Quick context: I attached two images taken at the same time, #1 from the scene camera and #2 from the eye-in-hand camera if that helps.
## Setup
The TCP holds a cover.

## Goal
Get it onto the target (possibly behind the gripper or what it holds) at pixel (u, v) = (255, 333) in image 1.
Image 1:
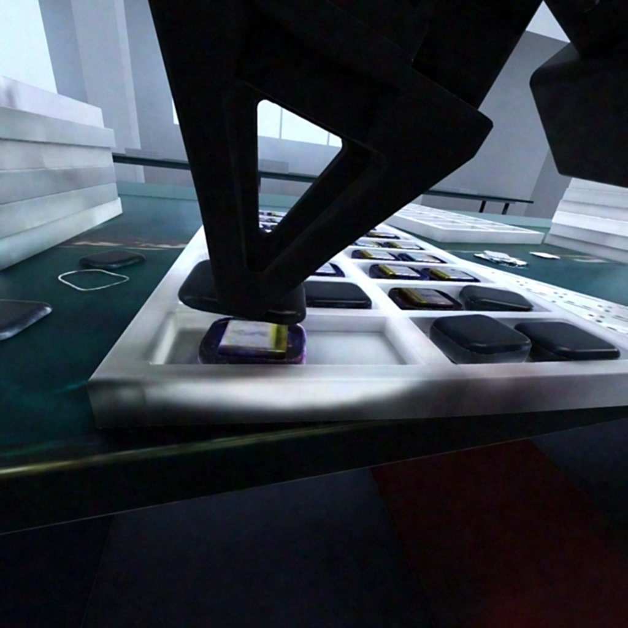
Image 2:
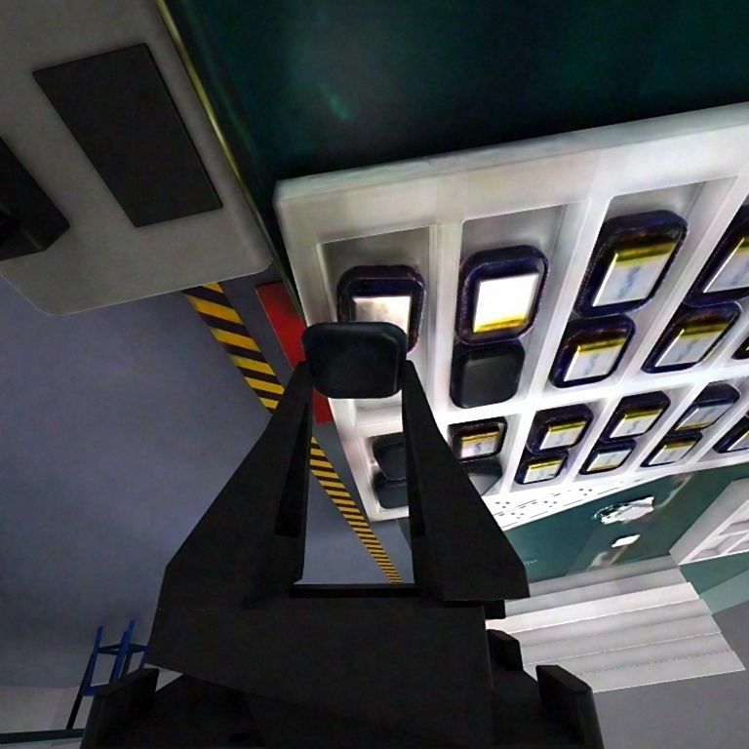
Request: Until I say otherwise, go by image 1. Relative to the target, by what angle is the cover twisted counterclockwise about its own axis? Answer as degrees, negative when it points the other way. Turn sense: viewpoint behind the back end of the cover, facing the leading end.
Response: 2
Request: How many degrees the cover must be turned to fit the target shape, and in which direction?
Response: 2° clockwise
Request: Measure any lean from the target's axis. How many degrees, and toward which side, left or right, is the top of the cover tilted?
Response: 7 degrees, right
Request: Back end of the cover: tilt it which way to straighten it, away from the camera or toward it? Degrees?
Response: Away from the camera, 7°
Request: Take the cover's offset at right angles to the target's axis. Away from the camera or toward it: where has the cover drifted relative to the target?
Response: Toward it
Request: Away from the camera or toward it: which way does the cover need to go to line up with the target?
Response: away
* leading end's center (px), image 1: [247, 291]
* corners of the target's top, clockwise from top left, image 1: [229, 318], [288, 322], [286, 351], [216, 346]
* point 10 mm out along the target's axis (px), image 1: [256, 314]
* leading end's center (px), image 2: [356, 363]
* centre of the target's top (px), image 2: [380, 324]
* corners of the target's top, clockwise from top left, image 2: [349, 297], [413, 294], [408, 346], [352, 350]
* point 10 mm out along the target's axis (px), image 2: [383, 338]
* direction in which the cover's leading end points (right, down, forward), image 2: [0.00, -0.81, 0.59]
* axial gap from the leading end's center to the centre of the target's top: 26.1 mm
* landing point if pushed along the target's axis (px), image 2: [351, 321]
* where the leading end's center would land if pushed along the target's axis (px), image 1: [246, 348]
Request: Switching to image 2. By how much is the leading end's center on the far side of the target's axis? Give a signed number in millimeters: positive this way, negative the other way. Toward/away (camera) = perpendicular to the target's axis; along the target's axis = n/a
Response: -3.7
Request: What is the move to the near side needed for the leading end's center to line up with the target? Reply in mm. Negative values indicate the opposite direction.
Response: -3.7
